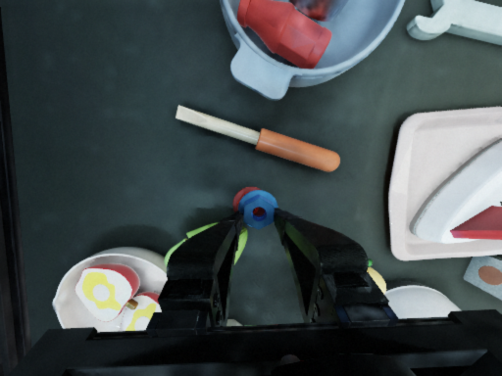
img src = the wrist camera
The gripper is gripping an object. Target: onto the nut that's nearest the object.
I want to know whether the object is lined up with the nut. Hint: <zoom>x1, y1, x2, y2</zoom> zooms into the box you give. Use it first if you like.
<zoom>200, 160, 300, 260</zoom>
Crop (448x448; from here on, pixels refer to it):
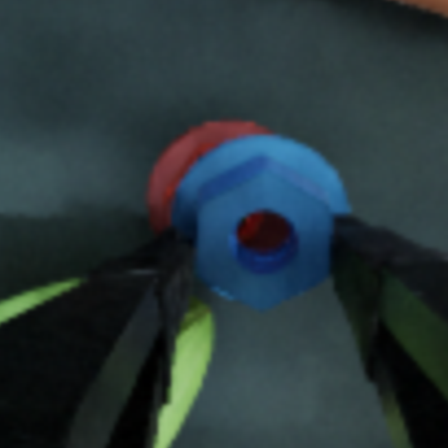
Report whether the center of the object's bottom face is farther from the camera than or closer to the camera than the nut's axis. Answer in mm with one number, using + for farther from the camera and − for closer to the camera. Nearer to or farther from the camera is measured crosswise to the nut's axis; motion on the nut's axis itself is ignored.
1.4
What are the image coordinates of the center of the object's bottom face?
[260, 218]
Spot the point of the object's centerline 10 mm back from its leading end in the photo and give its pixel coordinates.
[263, 236]
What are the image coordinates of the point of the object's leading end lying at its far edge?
[275, 298]
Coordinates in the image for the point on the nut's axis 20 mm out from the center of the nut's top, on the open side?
[234, 246]
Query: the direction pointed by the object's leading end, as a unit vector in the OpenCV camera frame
[-0.01, -0.22, 0.98]
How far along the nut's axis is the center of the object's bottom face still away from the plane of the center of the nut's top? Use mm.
Unclear from this far: about 0 to 9 mm. A closer look would settle it.
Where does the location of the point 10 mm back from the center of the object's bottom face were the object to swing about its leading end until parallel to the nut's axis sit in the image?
[264, 233]
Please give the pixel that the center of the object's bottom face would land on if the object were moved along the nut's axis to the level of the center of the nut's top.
[259, 216]
